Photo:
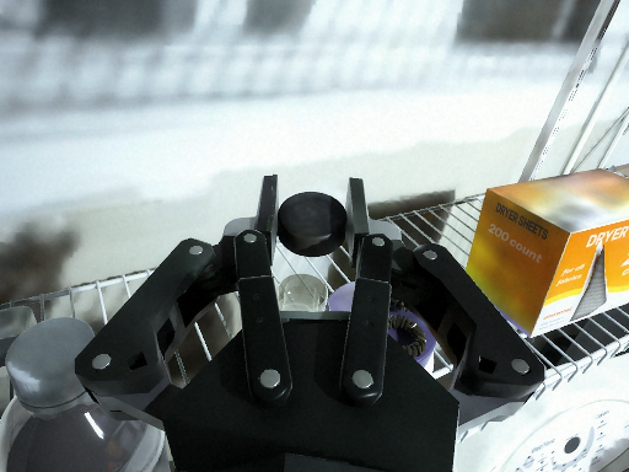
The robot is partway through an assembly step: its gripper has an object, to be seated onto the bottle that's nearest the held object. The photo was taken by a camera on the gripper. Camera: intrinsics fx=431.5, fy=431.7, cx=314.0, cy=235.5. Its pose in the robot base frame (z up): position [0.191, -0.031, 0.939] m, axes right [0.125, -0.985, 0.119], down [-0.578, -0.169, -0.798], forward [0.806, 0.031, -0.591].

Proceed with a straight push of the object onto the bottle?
Not yet. Tilt the object's rear end 4 degrees right and 10 degrees farther from the camera, pivoting on its leading end. Move the object 2.0 mm closer to the camera. Then slide it straight on.
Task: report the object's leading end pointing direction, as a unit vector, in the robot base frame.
[0.18, -0.05, -0.98]
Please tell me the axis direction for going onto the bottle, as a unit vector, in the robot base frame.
[0.00, 0.00, -1.00]
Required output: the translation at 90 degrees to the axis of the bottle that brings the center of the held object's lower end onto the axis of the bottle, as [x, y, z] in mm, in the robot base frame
[-2.0, -0.1, 0.0]
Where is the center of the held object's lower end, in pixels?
(311, 231)
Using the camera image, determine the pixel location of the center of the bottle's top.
(303, 289)
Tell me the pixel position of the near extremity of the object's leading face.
(308, 257)
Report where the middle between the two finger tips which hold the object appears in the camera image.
(312, 192)
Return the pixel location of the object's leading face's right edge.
(345, 235)
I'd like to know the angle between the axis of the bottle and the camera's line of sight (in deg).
47
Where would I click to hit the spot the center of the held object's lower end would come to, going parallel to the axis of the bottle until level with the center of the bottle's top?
(303, 286)
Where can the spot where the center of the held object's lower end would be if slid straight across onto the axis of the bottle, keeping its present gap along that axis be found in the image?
(311, 234)
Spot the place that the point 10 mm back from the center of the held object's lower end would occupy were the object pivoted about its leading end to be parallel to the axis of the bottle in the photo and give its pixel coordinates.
(314, 213)
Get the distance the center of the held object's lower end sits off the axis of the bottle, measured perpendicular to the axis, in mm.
2.0
